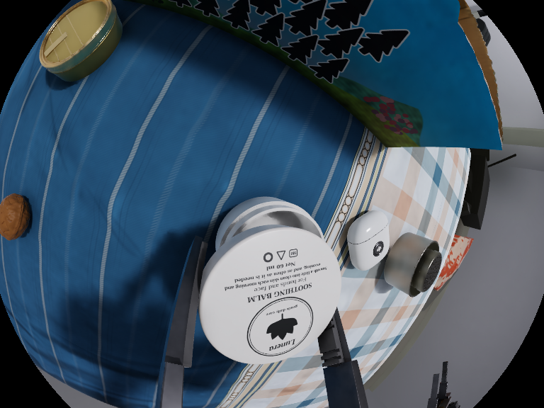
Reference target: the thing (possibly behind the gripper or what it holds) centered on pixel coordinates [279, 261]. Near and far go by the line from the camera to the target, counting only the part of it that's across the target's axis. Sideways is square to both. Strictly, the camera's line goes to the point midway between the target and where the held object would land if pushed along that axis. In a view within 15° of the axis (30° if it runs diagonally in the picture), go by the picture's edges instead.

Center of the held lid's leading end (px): x=270, y=295
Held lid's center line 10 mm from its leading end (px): x=280, y=304
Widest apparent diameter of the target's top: 108 px
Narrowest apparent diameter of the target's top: 90 px
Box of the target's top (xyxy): [224, 208, 325, 305]
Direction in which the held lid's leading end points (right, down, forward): [-0.41, 0.01, 0.91]
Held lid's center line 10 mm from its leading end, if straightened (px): x=278, y=307
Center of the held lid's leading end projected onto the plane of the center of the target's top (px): x=257, y=274
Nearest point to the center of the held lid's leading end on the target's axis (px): x=296, y=280
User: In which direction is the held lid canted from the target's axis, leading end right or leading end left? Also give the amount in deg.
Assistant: 9° left
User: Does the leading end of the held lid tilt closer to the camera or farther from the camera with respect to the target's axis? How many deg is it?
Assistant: 6° farther
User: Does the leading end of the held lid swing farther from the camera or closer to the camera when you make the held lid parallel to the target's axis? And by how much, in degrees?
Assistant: 6° closer
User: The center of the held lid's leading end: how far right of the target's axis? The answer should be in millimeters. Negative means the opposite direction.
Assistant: -14.2
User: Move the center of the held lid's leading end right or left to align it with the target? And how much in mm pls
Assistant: 14.2 mm right
